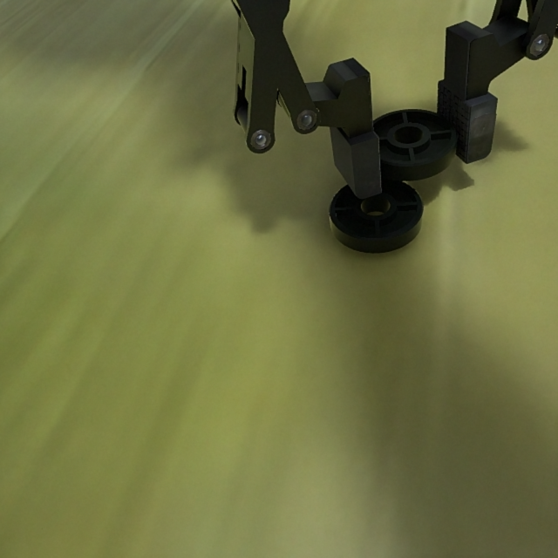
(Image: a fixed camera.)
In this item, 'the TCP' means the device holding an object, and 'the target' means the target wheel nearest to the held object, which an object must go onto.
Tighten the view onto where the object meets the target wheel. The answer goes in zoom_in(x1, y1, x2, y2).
zoom_in(308, 20, 558, 270)
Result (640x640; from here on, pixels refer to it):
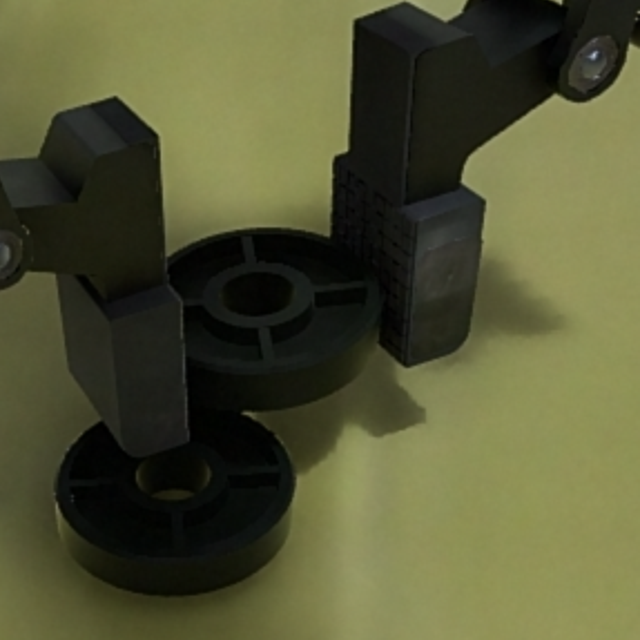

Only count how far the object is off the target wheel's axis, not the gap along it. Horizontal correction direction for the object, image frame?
left

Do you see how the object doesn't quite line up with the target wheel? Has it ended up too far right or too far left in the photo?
It's ended up too far right.

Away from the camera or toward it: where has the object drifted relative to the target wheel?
Away from it

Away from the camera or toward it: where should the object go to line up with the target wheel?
Toward it

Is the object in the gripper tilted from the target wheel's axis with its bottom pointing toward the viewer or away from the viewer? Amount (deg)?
away, 1 deg
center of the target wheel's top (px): x=172, y=474
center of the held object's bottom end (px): x=255, y=338
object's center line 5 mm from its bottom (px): x=257, y=302
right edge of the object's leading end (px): x=377, y=333
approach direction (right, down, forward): [0.15, 0.63, 0.76]
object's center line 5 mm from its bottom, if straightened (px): x=257, y=302
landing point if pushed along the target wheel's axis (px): x=253, y=379
